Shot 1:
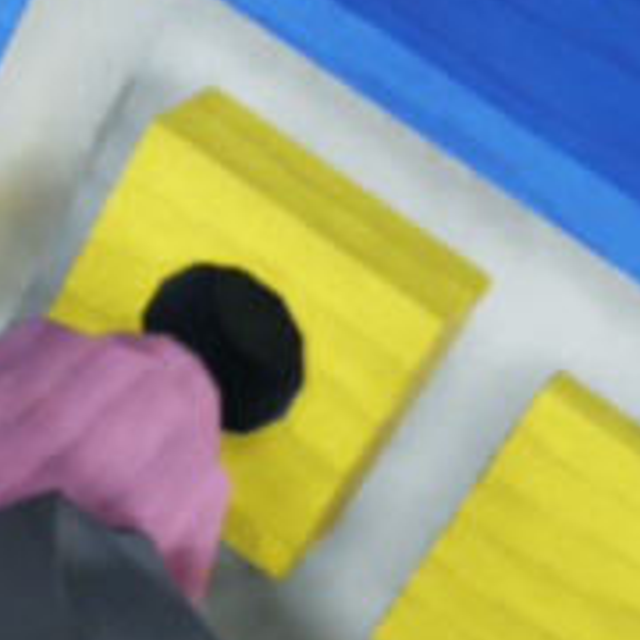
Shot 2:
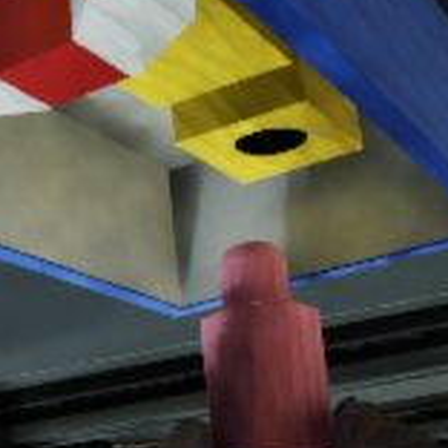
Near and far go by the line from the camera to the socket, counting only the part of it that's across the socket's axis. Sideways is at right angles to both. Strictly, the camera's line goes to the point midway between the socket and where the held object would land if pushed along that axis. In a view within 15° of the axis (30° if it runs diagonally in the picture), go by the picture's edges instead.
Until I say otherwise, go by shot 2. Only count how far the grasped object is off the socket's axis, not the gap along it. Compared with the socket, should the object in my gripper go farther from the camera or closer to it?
It should go closer to the camera.
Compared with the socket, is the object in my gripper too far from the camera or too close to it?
It's too far from the camera.
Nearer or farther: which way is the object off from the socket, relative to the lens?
Farther
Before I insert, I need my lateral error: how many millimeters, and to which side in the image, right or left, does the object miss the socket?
5.2 mm, left
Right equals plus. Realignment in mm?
5.2 mm
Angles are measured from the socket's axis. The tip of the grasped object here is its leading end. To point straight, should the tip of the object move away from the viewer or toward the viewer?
toward
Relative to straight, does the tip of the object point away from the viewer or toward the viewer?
away
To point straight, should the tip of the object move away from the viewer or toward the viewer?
toward
